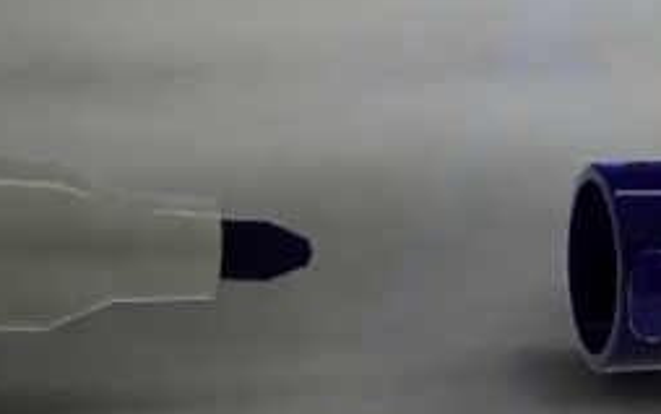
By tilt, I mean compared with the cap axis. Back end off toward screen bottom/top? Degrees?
Toward screen top, 4°
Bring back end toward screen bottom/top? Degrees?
Toward screen bottom, 4°
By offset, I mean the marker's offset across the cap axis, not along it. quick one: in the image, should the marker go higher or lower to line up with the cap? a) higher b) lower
b
